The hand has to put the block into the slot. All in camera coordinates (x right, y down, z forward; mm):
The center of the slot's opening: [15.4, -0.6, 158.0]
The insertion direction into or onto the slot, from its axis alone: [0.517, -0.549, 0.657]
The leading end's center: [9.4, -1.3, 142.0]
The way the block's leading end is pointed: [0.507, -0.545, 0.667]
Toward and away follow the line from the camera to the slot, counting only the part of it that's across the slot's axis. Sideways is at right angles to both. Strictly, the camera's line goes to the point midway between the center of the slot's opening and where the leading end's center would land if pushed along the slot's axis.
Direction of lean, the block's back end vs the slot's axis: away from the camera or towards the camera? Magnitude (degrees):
1° towards
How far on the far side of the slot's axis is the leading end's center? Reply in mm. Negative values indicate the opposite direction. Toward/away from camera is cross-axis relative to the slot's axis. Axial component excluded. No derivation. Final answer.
-10
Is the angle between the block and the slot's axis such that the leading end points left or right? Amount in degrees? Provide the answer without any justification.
0°
